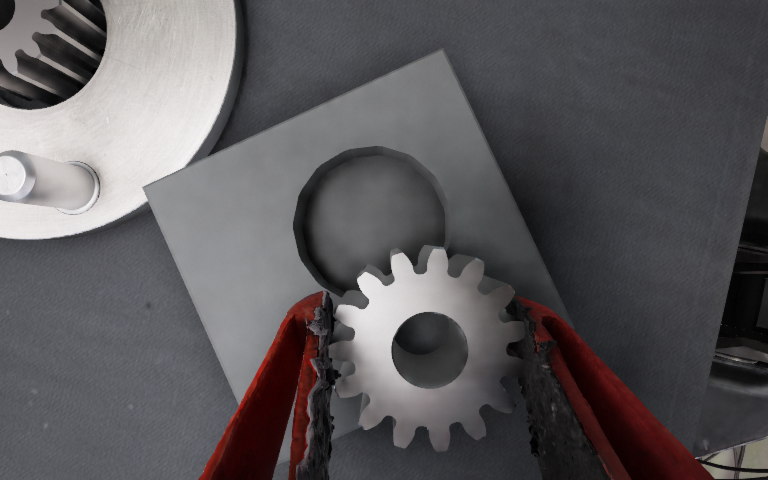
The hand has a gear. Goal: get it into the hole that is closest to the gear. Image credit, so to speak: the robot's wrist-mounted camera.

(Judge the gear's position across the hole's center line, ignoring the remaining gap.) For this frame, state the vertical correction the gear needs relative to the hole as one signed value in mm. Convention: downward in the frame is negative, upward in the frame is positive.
+26.8 mm

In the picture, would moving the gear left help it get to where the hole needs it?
Yes
